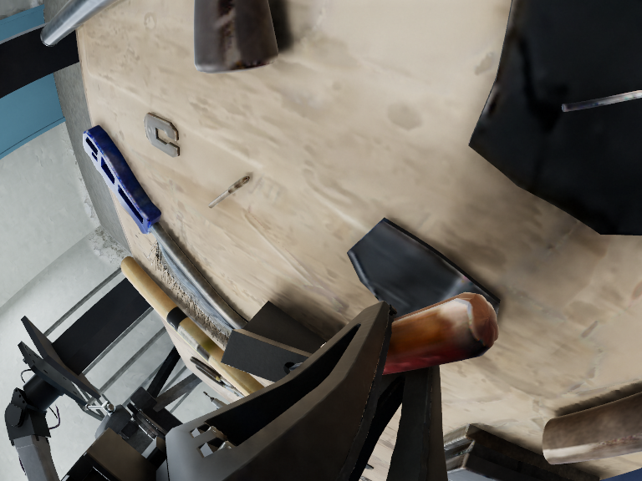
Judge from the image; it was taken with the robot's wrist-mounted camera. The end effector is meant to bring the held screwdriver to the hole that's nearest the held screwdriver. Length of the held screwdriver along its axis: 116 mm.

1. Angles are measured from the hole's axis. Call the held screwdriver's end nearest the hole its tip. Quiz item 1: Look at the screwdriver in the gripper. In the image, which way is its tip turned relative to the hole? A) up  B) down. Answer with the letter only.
B
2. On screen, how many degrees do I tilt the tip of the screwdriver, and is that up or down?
11°, up
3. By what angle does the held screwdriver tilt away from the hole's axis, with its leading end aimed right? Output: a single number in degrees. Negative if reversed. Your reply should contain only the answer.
-24
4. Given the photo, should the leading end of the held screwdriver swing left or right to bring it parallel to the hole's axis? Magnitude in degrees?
24° right
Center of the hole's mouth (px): [290, 368]
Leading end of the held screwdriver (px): [290, 369]
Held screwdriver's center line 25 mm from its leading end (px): [313, 365]
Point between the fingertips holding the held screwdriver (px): [400, 332]
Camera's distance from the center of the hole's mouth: 17.8 cm
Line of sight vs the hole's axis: 8°
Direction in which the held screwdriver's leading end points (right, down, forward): [-0.50, 0.41, 0.76]
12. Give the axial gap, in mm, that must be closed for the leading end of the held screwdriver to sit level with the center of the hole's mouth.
Can't tell exactly from nearly end-on: roughly 0 to 11 mm. A look from the side would help.
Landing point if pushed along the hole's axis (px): [290, 368]
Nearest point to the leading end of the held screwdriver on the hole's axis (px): [290, 369]
